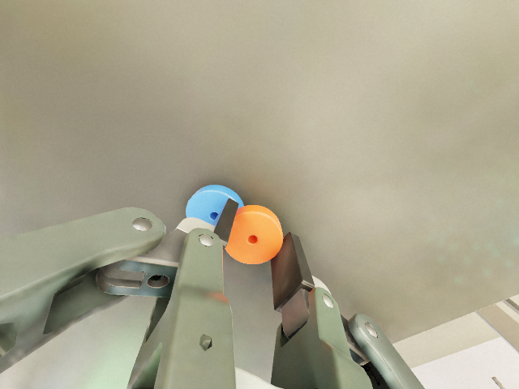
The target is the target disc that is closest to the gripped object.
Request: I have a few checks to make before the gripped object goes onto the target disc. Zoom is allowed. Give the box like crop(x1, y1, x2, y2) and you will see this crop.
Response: crop(130, 80, 380, 330)
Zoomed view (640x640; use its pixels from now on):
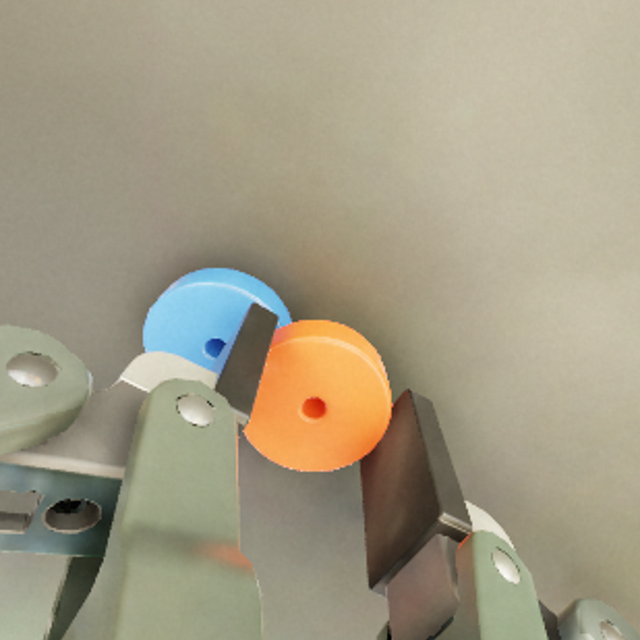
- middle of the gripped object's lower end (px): (314, 385)
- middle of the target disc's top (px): (216, 350)
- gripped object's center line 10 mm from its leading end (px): (314, 409)
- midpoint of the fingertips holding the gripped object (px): (320, 383)
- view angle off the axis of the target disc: 34 degrees
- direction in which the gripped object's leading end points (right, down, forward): [-0.01, -0.36, 0.93]
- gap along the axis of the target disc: 2.0 mm
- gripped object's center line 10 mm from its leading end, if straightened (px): (312, 411)
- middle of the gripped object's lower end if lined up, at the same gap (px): (214, 354)
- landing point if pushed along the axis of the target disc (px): (315, 380)

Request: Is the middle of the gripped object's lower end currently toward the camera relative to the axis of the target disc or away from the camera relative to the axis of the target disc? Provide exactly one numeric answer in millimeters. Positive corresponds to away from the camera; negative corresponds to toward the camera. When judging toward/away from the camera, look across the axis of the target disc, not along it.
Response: 1.4

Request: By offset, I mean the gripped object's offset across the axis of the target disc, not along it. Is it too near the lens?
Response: No

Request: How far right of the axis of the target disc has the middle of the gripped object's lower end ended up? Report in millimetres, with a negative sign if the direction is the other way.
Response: 24.8

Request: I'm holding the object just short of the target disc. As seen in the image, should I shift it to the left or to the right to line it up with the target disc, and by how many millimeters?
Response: To the left, 24.8 mm

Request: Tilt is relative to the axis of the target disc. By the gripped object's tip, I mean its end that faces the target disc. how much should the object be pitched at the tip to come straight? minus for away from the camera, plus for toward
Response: +3°

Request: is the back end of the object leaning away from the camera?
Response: no
